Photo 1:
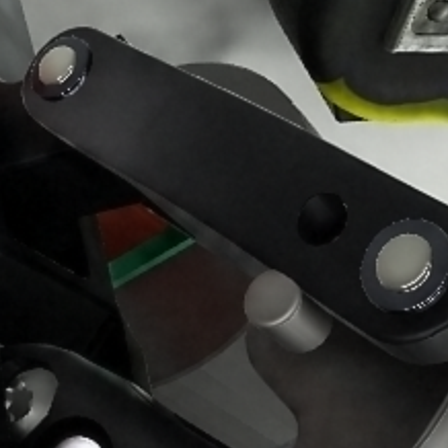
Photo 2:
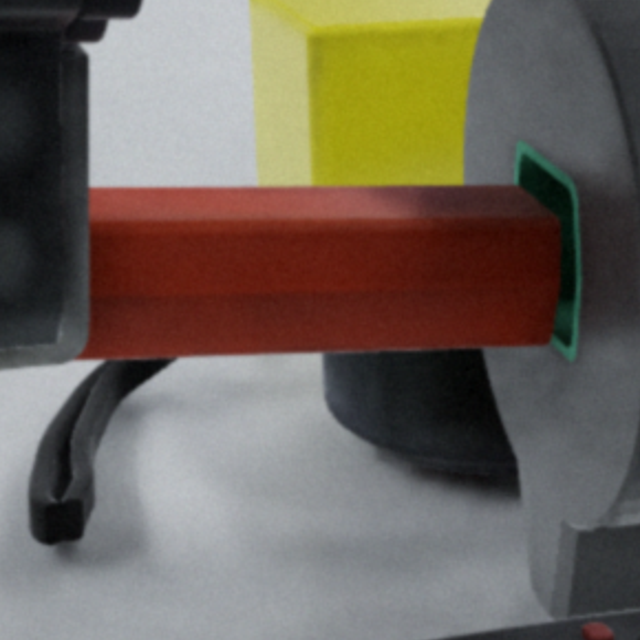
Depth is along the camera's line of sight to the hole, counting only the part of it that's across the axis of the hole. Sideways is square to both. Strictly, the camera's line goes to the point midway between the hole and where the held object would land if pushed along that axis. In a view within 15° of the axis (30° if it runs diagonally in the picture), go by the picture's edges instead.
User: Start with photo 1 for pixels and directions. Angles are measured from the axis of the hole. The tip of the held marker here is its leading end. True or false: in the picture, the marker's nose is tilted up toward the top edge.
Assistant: True
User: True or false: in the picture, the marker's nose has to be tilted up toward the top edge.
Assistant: False
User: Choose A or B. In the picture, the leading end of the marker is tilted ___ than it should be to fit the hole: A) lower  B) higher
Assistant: B
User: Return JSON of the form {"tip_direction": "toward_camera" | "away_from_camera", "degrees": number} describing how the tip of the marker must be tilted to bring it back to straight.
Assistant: {"tip_direction": "toward_camera", "degrees": 4}
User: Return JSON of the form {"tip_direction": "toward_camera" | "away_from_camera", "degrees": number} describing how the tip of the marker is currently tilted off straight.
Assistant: {"tip_direction": "away_from_camera", "degrees": 4}
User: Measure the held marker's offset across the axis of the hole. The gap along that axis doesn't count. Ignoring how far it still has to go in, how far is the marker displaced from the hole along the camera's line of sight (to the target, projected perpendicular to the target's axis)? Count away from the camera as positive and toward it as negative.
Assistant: +2.1 mm
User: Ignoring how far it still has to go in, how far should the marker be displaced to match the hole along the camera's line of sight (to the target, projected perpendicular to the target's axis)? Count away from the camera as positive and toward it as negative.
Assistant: -2.1 mm
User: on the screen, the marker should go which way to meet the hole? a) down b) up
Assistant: b
